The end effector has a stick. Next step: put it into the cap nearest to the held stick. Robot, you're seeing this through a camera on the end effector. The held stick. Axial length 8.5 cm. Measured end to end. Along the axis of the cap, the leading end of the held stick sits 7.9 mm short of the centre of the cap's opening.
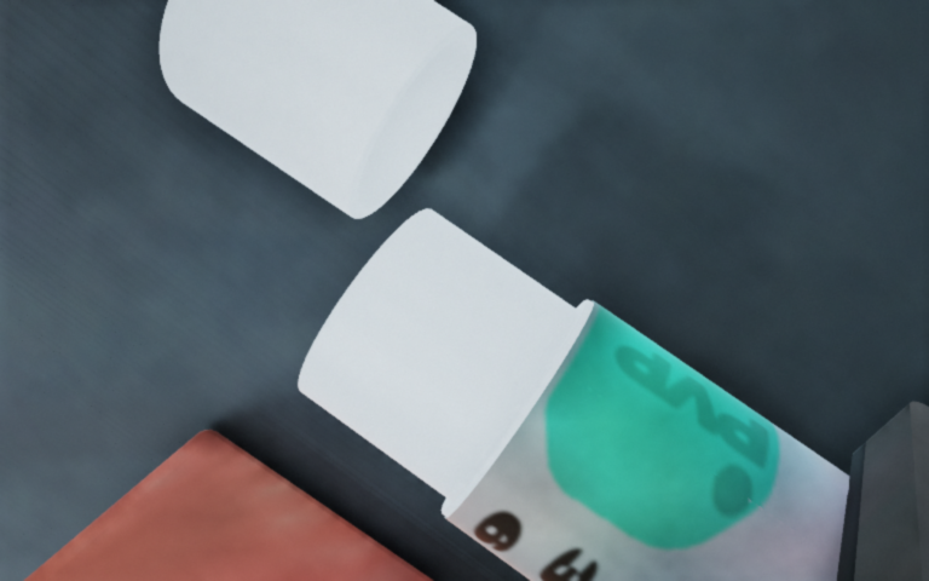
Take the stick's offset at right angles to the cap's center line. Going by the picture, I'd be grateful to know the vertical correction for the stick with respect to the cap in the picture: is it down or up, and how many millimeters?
Up, 17 mm
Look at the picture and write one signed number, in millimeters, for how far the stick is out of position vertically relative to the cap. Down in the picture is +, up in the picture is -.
+17 mm
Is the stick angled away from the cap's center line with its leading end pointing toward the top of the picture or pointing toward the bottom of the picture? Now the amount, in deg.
1° up
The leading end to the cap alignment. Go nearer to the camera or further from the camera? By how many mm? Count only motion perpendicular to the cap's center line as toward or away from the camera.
11 mm further
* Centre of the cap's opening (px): [415, 127]
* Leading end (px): [367, 299]
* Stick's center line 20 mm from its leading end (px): [548, 427]
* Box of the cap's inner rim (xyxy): [358, 39, 469, 207]
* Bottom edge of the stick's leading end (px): [306, 390]
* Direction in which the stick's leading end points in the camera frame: [-0.82, -0.57, 0.08]
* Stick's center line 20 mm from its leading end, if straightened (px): [550, 424]
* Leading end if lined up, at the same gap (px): [477, 167]
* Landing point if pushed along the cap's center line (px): [297, 251]
